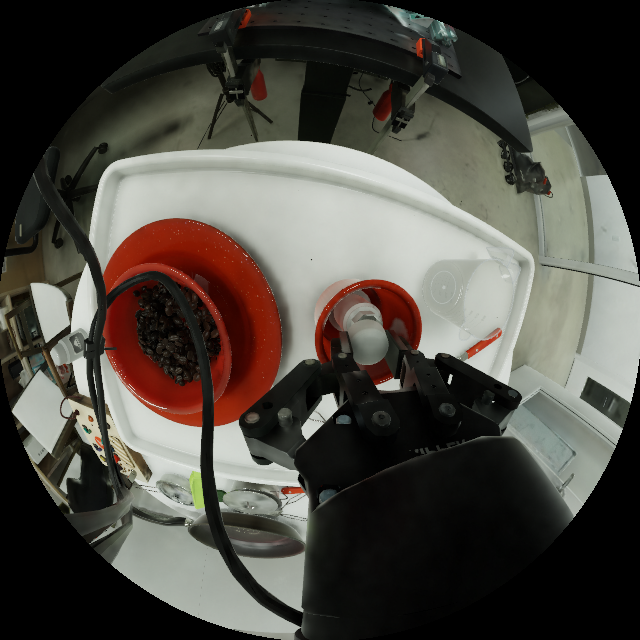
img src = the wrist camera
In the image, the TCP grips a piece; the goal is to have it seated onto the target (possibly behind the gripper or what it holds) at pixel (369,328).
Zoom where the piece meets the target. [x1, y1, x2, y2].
[320, 290, 420, 390]
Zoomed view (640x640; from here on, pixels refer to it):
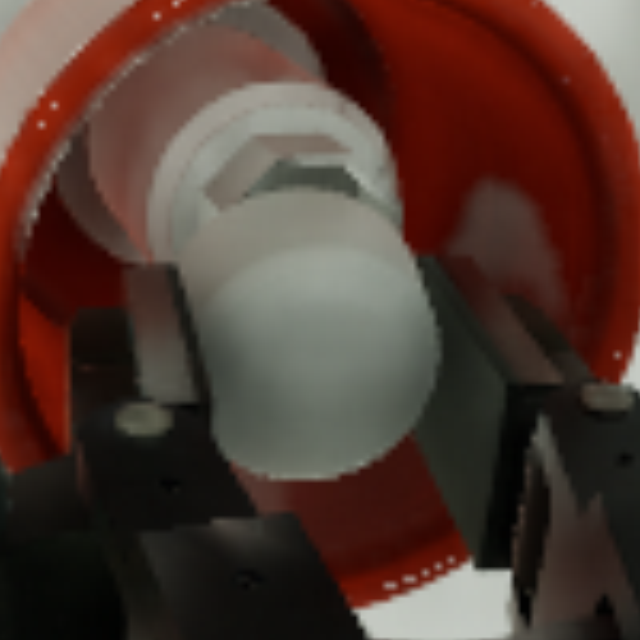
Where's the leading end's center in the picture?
x=291, y=313
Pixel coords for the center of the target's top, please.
x=315, y=248
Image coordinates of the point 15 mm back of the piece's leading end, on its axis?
x=314, y=373
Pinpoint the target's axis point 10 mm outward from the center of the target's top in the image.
x=341, y=273
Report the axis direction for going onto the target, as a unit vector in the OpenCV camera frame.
[-0.11, -0.27, 0.96]
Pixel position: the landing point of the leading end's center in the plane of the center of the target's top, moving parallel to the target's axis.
x=258, y=275
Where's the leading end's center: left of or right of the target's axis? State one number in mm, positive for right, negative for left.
-7.6
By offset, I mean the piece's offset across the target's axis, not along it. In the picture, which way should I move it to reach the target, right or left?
right
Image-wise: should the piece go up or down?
Up
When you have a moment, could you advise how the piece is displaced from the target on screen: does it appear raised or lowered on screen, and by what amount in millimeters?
Lowered, 3.3 mm
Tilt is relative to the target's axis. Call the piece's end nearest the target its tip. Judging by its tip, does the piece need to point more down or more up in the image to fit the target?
down
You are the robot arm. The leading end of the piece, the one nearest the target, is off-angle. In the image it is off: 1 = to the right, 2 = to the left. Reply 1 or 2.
1
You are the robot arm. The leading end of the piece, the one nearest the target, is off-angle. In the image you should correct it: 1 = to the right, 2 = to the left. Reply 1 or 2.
2
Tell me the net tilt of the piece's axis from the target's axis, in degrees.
9°
